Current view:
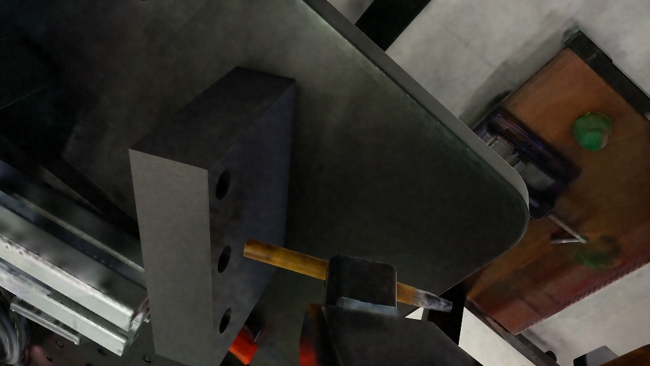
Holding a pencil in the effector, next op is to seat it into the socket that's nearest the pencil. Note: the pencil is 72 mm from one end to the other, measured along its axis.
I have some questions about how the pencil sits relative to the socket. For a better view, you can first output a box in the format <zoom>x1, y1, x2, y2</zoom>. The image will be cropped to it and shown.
<zoom>180, 170, 340, 330</zoom>
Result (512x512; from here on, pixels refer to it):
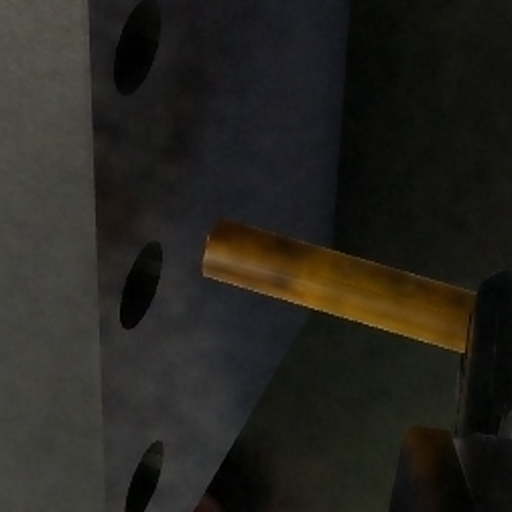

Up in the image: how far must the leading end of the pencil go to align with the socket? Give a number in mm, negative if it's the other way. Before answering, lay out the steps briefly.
Leading end at [204, 244], socket at [141, 285]
Gap along the axis ≈ 6.4 mm
Pushed straight in, it lands at [150, 228]
Its miss has a component of 57.3 px up in the image
Scale that way ≈ 9.4 px/mm
Offset = 57.3 / 9.4 = 6.1 mm
Answer: -6.1

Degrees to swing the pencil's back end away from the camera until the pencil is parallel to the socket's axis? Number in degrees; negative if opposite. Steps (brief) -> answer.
Leading end at [204, 244]
20 mm back along its center line: [382, 297]
If it were straight, that would be at [379, 296]
The difference has a component of 4.7 px away from the camera
At about 1.97 px/mm, that's 4.7 / 1.97 = 2.4 mm
Its back end leans asin(2.4 / 20) = 7° that way, so its leading end points towards the camera
Answer: -7

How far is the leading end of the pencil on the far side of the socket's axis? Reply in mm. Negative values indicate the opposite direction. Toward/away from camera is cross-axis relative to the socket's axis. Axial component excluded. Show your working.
Leading end at [204, 244], socket at [141, 285]
Gap along the axis ≈ 6.4 mm
Pushed straight in, it lands at [150, 228]
Its miss has a component of 9.8 px towards the camera
Scale that way ≈ 3.16 px/mm
Offset = 9.8 / 3.16 = 3.1 mm
Answer: -3.1
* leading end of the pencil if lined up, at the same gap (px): [195, 301]
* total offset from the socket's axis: 6.8 mm
